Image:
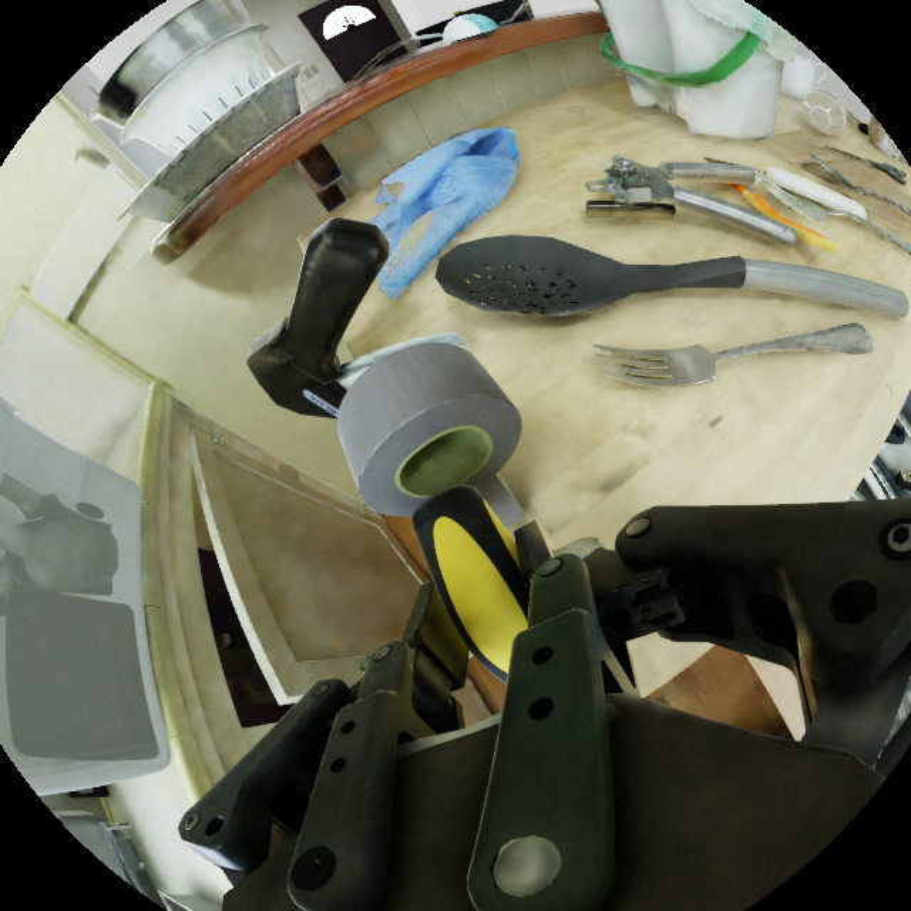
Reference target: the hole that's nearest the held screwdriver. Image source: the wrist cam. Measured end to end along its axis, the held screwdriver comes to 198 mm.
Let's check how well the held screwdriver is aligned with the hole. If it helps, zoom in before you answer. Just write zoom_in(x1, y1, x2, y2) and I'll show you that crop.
zoom_in(250, 400, 570, 720)
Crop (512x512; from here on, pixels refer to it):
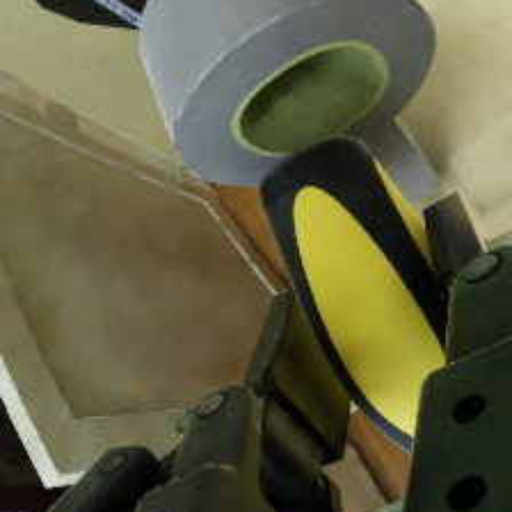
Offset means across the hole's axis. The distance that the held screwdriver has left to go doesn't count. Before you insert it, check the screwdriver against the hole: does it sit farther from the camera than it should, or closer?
Farther
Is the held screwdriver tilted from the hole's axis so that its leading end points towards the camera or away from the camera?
towards
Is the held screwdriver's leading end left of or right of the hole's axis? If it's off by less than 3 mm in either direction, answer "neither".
left
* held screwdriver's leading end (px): (303, 152)
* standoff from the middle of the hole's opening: 3.1 mm
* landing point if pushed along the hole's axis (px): (296, 140)
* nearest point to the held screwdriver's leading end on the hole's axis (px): (320, 116)
